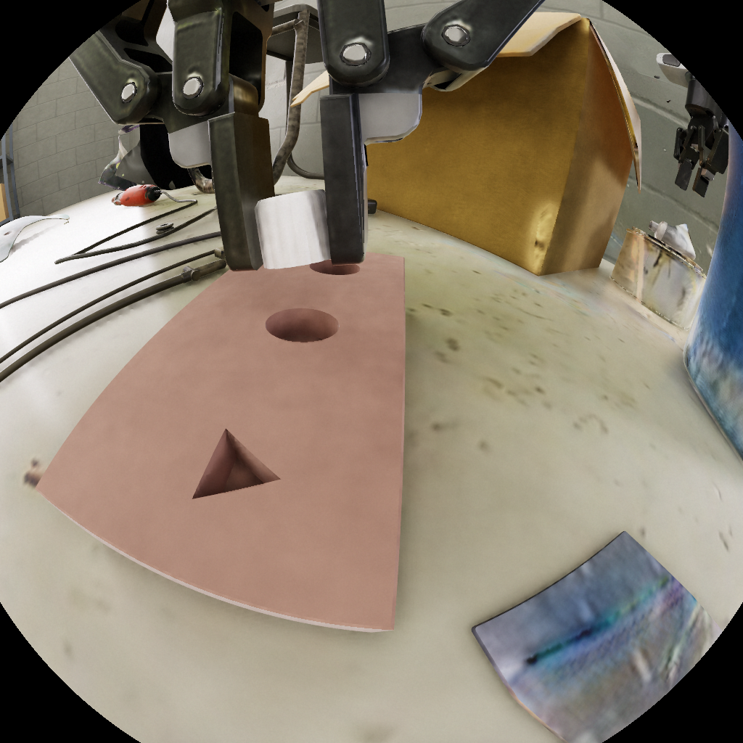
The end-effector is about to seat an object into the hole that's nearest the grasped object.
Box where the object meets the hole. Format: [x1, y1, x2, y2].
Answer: [150, 160, 400, 410]
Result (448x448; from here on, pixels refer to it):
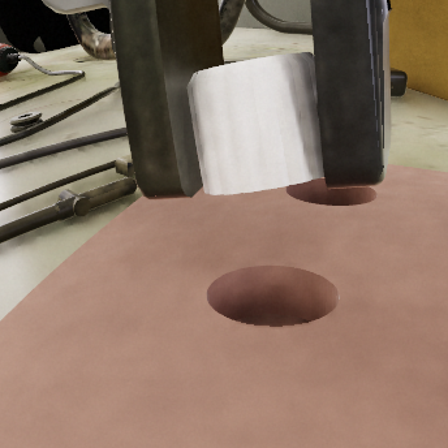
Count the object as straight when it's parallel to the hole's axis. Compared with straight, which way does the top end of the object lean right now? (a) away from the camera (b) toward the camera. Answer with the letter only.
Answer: a
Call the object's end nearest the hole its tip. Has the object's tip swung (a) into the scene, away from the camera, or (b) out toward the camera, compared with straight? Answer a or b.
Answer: b
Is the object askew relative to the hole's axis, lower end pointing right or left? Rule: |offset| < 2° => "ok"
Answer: right
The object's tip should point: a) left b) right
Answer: a
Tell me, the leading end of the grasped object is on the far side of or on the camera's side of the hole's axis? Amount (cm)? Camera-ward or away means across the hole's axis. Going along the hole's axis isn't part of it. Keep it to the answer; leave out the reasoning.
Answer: 0.03 cm to the camera's side
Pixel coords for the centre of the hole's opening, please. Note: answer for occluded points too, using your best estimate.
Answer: (272, 293)
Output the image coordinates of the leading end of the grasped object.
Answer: (271, 177)
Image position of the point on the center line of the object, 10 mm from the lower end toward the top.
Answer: (259, 105)
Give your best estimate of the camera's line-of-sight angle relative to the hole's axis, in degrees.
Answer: 59
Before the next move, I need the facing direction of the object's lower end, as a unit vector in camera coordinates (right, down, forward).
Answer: [0.09, 0.83, 0.54]
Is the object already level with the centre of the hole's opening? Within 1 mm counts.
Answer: no
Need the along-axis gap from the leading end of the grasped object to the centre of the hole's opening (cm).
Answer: 1.84
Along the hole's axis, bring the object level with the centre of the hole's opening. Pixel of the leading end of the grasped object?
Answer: (272, 294)
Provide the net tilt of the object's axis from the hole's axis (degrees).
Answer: 14
